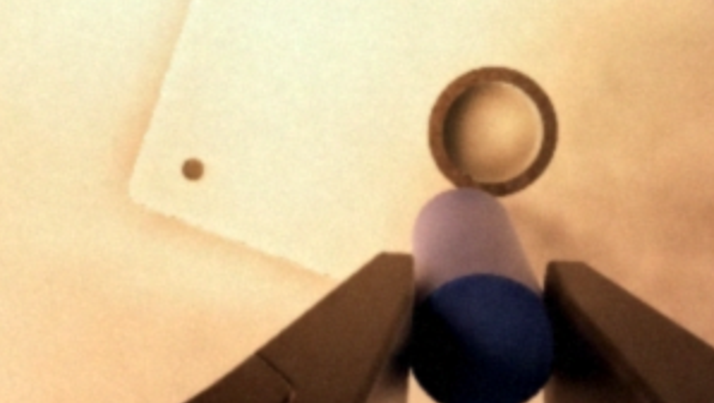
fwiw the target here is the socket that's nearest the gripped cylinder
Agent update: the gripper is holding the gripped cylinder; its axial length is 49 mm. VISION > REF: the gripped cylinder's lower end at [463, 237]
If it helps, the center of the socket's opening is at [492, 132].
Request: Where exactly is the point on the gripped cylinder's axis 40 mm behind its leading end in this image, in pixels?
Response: [479, 319]

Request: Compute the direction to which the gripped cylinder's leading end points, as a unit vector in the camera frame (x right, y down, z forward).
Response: [0.03, -0.24, 0.97]

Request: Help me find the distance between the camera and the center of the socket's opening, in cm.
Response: 16.1 cm

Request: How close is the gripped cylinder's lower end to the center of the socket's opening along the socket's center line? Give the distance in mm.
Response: Unclear from nearly end-on: about 5 to 23 mm. A side view would settle it.

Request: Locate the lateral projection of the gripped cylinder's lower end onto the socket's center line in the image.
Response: [502, 134]

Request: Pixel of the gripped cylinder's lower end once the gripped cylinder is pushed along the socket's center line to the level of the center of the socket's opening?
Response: [457, 225]

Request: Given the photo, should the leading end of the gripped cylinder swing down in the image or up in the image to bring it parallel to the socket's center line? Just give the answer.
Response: down

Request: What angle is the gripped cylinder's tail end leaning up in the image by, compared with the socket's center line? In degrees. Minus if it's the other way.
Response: -6

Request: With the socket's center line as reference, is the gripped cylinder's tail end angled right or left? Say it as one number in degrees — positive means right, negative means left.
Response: -1

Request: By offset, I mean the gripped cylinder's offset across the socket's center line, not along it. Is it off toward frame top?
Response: No

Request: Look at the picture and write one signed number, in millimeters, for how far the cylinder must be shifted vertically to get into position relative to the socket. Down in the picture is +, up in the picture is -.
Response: -16 mm
